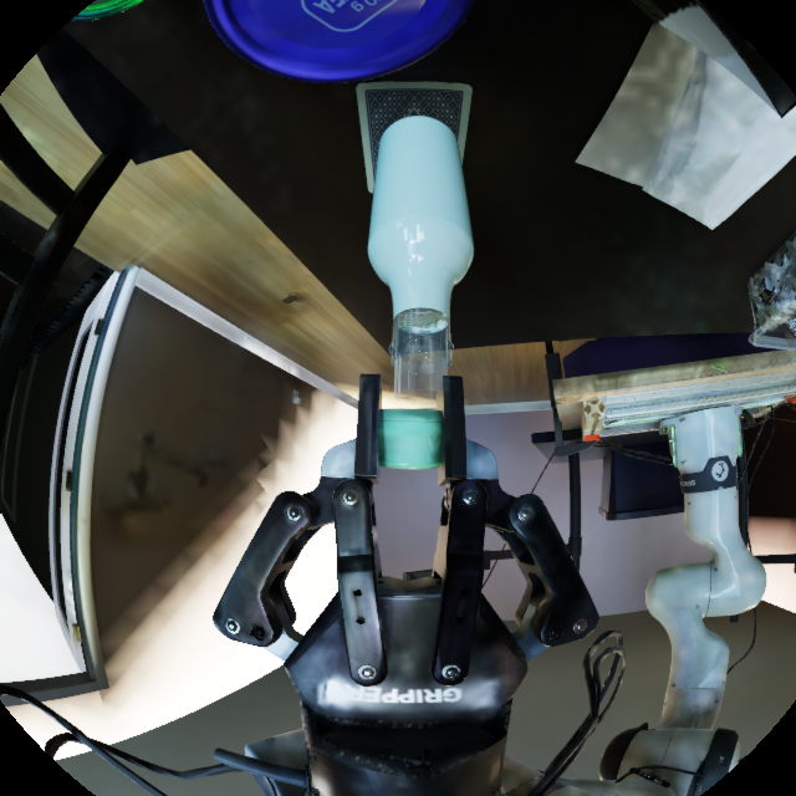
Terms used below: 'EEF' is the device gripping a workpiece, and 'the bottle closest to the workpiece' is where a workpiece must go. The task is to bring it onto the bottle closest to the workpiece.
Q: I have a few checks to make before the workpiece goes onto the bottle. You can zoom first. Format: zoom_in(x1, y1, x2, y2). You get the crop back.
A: zoom_in(350, 370, 490, 510)
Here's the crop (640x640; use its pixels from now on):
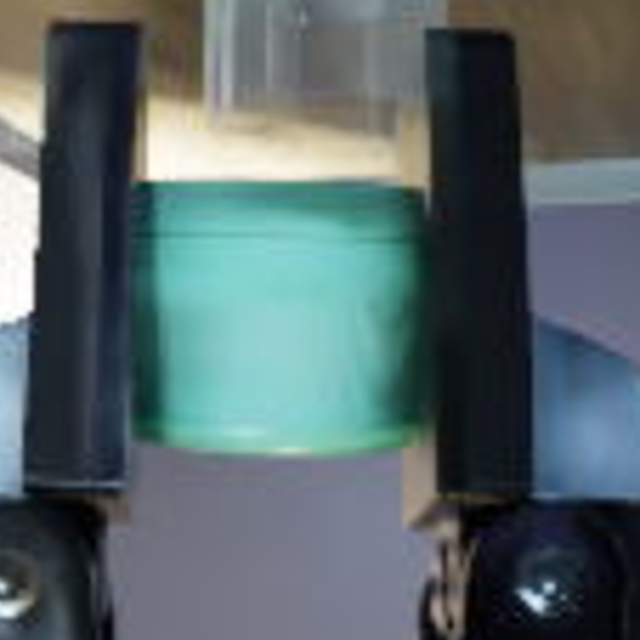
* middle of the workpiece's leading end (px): (278, 188)
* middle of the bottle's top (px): (327, 127)
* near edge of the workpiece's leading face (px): (275, 177)
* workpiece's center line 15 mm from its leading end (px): (272, 372)
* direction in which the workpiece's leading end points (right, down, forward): [0.03, -0.99, 0.10]
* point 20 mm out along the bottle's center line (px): (324, 373)
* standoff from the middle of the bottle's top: 4.7 mm
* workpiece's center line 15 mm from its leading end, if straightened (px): (275, 371)
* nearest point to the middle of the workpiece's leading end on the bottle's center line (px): (326, 183)
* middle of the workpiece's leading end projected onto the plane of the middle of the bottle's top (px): (279, 133)
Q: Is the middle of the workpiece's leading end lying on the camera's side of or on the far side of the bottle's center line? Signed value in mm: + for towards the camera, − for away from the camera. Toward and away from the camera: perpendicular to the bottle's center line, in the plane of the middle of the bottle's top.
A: -1.9
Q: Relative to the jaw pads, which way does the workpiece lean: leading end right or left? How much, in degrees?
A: 1° right
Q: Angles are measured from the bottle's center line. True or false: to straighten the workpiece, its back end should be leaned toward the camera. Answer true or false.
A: true
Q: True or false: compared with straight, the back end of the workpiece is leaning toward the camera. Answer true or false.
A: false
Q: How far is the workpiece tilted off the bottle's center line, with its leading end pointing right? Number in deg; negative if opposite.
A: +1
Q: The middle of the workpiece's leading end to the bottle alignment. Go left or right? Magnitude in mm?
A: 3.9 mm right
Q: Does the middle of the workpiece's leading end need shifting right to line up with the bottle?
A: yes
